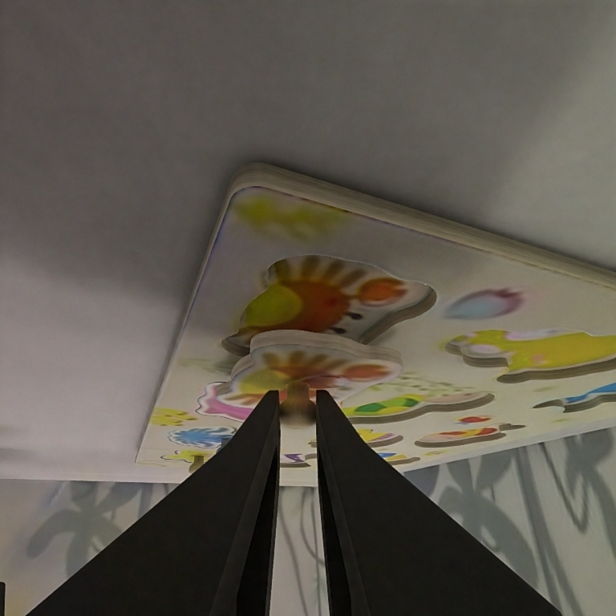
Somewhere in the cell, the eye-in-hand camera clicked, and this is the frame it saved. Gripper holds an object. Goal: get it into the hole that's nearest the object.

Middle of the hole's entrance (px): [320, 325]
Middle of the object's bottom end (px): [302, 375]
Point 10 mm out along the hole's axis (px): [321, 359]
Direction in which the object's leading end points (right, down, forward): [0.00, -0.87, 0.49]
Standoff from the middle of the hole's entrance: 7.8 mm
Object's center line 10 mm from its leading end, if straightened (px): [302, 408]
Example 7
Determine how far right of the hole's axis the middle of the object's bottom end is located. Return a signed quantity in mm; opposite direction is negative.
-5.4
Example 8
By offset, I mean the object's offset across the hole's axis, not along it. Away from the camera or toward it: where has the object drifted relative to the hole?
Away from it
